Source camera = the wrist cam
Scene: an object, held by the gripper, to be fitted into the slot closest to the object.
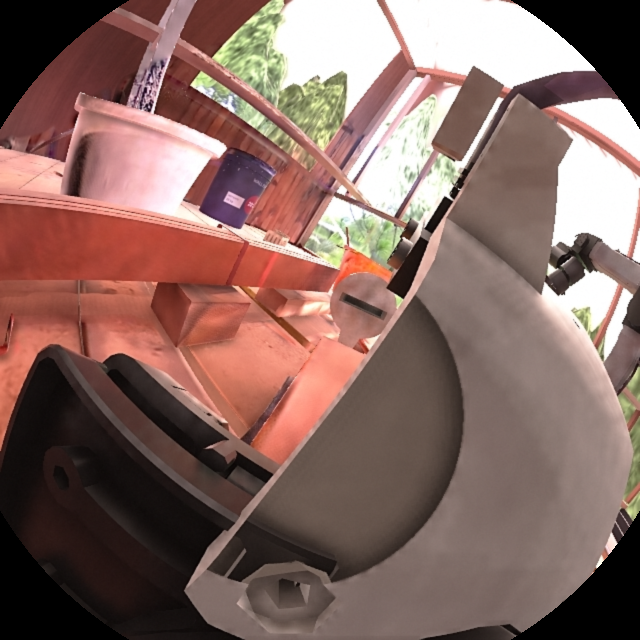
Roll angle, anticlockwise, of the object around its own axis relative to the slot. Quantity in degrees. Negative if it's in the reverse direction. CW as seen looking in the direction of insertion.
-1
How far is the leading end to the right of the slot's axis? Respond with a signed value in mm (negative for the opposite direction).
-10.5
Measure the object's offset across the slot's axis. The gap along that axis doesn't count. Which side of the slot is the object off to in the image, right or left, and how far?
Left, 10.5 mm
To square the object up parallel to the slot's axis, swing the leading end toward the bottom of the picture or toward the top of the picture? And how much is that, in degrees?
down, 3°
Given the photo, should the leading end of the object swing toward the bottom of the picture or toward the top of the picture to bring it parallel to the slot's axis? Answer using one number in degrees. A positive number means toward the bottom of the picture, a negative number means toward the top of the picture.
3
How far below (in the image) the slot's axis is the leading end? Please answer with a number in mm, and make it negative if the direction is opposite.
22.8
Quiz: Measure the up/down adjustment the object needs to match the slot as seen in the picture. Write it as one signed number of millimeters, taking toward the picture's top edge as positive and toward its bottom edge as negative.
+22.8 mm
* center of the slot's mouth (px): (363, 306)
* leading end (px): (351, 353)
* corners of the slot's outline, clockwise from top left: (345, 293), (384, 311), (380, 318), (342, 301)
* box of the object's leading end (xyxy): [319, 334, 384, 372]
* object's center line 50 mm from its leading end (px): (345, 376)
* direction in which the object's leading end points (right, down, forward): [0.21, -0.26, 0.94]
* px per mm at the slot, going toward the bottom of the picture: 0.6
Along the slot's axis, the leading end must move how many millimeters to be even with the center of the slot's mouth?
Hard to tell when looking along the axis: about 134 to 177 mm. A look from the side would help.
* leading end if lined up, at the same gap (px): (363, 332)
